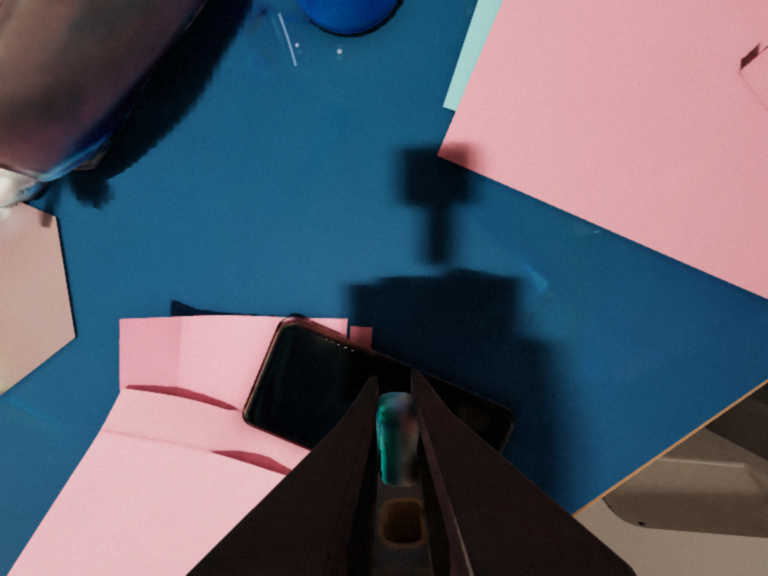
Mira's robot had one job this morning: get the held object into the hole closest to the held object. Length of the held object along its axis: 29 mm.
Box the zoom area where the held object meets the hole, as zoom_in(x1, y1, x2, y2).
zoom_in(270, 316, 530, 576)
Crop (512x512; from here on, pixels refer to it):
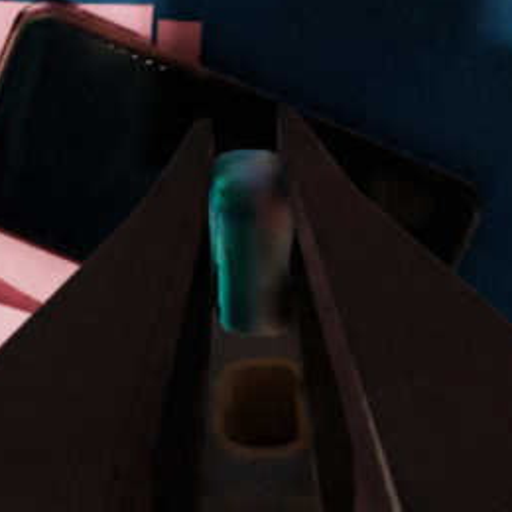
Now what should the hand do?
Tilt the held object's rear end 3° left, pivoting on its leading end. Move the held object 3.7 mm away from the camera. Then push it straight in.
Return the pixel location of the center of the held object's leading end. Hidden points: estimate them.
(255, 312)
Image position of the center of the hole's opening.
(262, 403)
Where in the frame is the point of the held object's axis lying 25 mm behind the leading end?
(250, 180)
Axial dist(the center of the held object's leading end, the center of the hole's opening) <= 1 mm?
no
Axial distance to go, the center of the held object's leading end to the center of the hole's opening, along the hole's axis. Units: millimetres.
21.7 mm
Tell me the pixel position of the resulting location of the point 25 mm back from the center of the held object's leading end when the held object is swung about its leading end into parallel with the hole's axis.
(243, 180)
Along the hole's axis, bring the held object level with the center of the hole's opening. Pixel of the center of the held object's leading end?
(265, 421)
